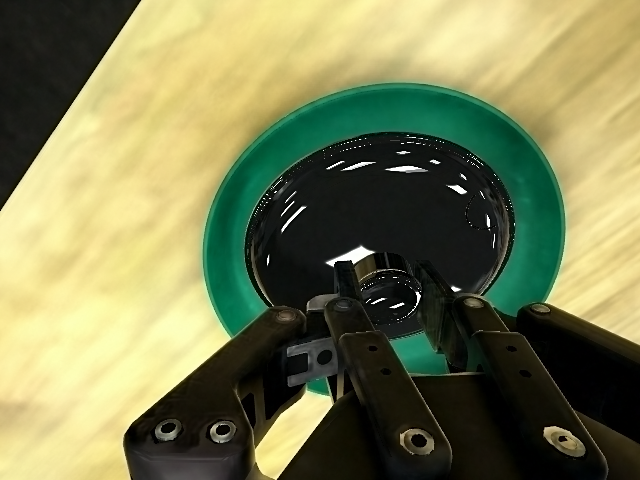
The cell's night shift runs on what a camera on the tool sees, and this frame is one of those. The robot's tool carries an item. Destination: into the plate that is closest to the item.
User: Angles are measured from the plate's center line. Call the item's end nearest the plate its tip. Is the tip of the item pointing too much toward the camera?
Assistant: Yes

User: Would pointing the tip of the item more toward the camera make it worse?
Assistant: Yes

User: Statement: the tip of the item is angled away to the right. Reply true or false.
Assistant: true

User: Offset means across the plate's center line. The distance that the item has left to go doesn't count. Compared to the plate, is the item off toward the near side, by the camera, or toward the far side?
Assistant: Toward the near side, 20.5 mm.

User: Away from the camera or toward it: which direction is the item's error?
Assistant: Toward the camera.

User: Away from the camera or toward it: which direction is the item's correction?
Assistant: Away from the camera.
